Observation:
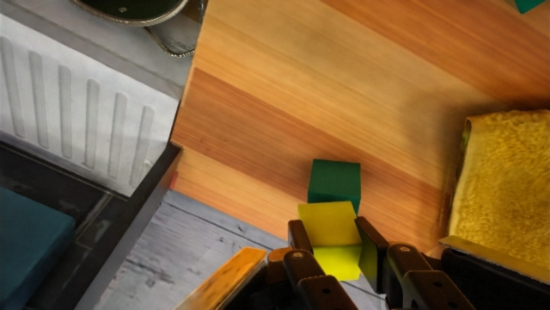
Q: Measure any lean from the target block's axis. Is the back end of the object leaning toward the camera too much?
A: Yes

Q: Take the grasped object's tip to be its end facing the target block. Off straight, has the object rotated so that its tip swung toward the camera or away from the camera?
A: Away from the camera

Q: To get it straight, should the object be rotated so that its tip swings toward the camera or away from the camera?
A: Toward the camera

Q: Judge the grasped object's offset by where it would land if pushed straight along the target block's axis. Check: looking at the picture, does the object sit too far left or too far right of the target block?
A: Too far left

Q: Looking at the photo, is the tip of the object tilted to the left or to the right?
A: To the left.
